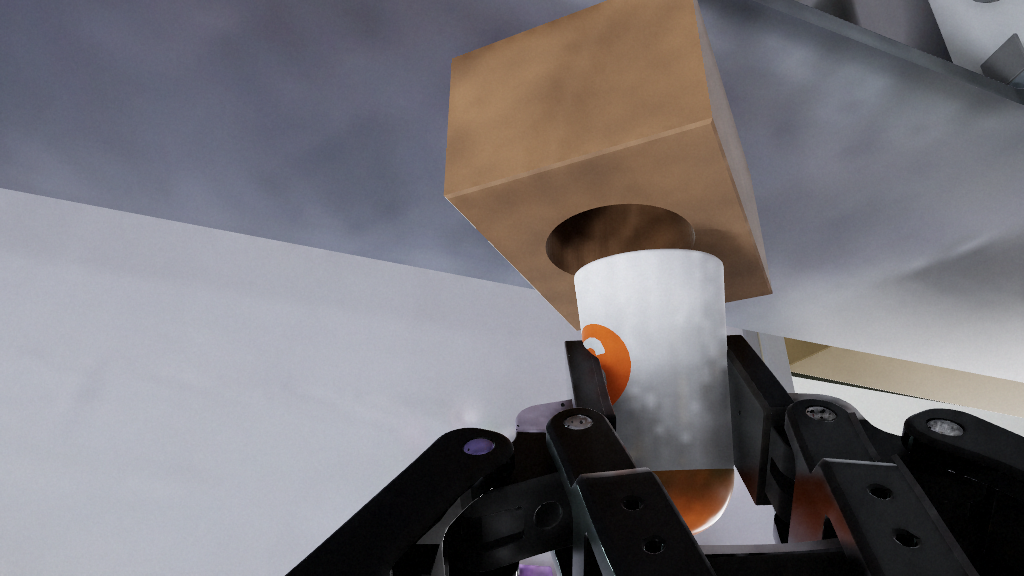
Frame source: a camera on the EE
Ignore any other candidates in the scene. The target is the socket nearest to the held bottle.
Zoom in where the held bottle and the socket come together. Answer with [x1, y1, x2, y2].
[320, 50, 830, 560]
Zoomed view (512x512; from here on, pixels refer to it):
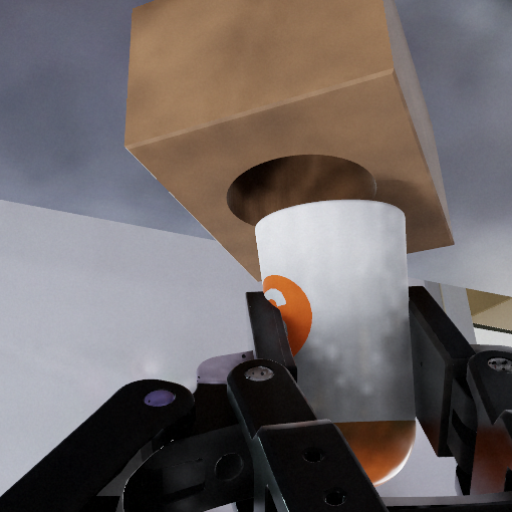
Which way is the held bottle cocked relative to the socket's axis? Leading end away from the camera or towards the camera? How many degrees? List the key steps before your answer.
If it were straight, the held bottle would be seen about 61° from end-on
It's seen about 74° from end-on
Its rear end leans 74 - 61 = 13° away from the camera, so its leading end points towards the camera
Answer: 13° towards
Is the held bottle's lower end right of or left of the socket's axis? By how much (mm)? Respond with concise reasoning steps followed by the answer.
Leading end at (328, 222), socket at (300, 196)
Gap along the axis ≈ 7.8 mm
Pushed straight in, it lands at (325, 194)
Its miss has a component of 25.3 px right
Scale that way ≈ 4.18 px/mm
Offset = 25.3 / 4.18 = 6.1 mm
Answer: 6.1 mm right
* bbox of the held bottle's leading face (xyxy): [255, 198, 404, 241]
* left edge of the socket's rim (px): (227, 203)
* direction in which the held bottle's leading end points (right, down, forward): [-0.03, -0.96, 0.27]
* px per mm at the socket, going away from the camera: 2.1
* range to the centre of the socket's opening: 17.5 cm
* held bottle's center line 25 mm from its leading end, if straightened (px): (338, 321)
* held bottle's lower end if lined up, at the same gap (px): (302, 224)
